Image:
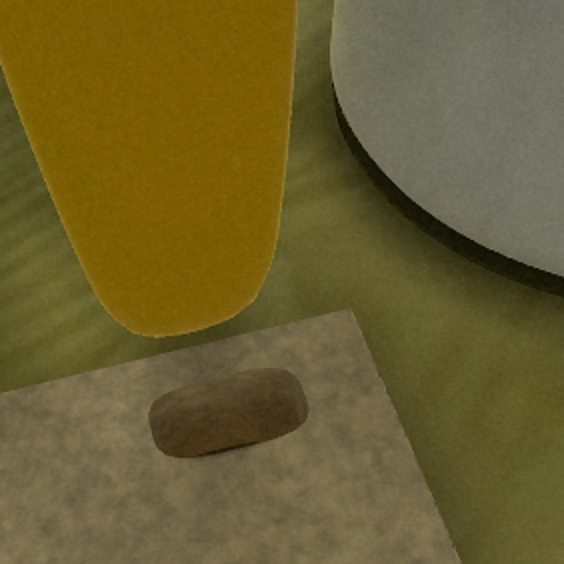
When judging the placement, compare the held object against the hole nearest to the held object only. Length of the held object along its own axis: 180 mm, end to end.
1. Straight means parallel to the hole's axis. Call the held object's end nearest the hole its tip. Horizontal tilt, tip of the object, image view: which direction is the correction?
Left
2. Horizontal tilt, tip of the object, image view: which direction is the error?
Right
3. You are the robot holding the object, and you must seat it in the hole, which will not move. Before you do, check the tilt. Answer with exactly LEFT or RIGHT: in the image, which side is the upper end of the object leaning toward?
LEFT
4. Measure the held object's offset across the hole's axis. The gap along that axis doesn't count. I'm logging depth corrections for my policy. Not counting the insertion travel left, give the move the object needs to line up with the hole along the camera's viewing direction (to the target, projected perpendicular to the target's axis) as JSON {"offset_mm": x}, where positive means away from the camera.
{"offset_mm": 5.1}
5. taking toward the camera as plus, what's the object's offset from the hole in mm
+5.1 mm
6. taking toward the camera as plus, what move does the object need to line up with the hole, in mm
-5.1 mm
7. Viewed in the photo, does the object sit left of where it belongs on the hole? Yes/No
Yes
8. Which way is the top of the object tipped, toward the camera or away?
away
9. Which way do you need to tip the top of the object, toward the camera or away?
toward
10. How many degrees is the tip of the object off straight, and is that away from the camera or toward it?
2°, toward the camera
